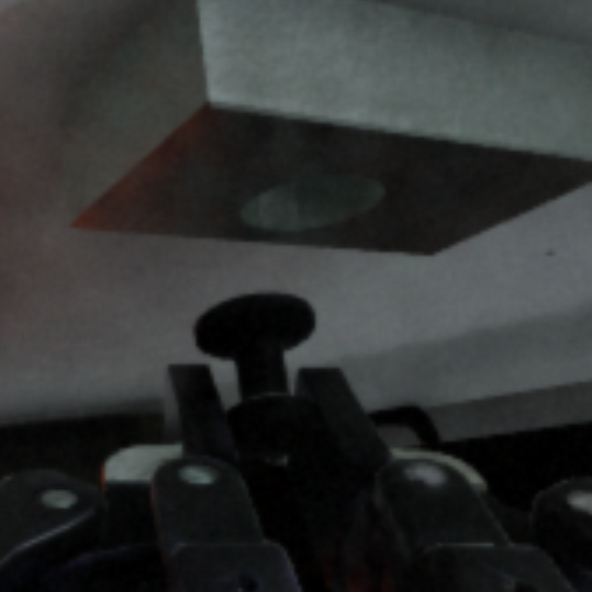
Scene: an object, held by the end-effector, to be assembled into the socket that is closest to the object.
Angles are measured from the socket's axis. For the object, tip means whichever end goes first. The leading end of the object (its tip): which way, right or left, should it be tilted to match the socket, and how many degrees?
Right, 2°
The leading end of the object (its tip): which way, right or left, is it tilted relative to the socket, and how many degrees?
Left, 2°
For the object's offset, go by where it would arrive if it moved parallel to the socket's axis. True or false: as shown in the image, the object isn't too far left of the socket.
False
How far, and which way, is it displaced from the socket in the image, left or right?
12 mm left
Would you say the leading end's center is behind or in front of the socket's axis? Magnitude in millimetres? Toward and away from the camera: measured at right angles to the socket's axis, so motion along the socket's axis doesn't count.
behind, 1 mm
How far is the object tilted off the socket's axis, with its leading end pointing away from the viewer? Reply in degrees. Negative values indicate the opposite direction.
12
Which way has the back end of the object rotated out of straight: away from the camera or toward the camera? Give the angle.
Toward the camera, 12°
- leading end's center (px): [252, 319]
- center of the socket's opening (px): [312, 204]
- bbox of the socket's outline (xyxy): [241, 175, 385, 230]
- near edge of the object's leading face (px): [246, 292]
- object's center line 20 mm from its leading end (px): [271, 432]
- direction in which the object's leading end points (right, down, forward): [-0.08, -0.92, 0.39]
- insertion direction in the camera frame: [-0.08, -0.98, 0.19]
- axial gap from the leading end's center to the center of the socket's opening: 18 mm
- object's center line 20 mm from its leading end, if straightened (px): [267, 438]
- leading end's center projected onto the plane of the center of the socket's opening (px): [240, 218]
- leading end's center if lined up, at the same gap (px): [326, 307]
